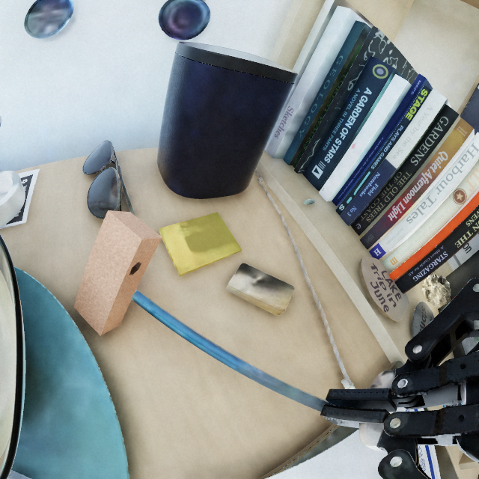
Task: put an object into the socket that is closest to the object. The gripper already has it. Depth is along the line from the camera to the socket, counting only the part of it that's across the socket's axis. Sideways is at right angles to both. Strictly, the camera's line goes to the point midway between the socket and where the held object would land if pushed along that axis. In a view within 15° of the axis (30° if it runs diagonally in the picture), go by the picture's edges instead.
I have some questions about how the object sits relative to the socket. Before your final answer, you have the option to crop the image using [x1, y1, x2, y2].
[70, 240, 170, 340]
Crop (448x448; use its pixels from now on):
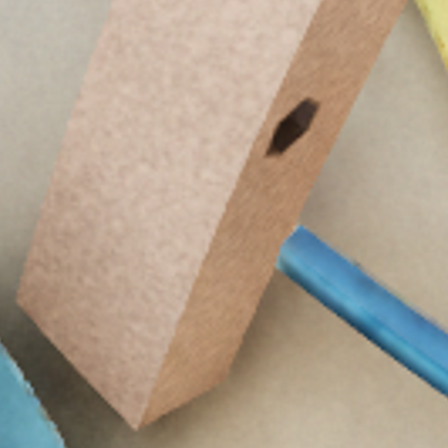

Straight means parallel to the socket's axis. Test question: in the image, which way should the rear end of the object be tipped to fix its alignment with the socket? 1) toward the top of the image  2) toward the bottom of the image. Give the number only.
2

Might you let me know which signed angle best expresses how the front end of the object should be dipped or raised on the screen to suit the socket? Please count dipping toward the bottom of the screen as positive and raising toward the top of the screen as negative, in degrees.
-3°

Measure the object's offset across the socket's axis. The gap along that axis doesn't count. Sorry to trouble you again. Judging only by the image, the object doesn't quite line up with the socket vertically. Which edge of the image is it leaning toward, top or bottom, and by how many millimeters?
Bottom, 12 mm

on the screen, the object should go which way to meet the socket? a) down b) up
b

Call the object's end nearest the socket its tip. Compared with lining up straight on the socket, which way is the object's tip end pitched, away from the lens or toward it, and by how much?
Away from the lens, 5°

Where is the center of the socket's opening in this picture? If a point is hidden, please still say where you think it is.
(293, 127)

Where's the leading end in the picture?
(292, 243)

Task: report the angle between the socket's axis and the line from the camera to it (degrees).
66°

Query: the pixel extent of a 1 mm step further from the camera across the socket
3.1

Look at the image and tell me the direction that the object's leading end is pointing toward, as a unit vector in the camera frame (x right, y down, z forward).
[-0.86, -0.48, 0.19]

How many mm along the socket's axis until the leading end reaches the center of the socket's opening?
9 mm

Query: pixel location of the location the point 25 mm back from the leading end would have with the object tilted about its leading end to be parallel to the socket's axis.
(433, 361)

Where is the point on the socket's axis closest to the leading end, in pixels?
(340, 167)

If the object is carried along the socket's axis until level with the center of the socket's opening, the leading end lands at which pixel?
(245, 202)
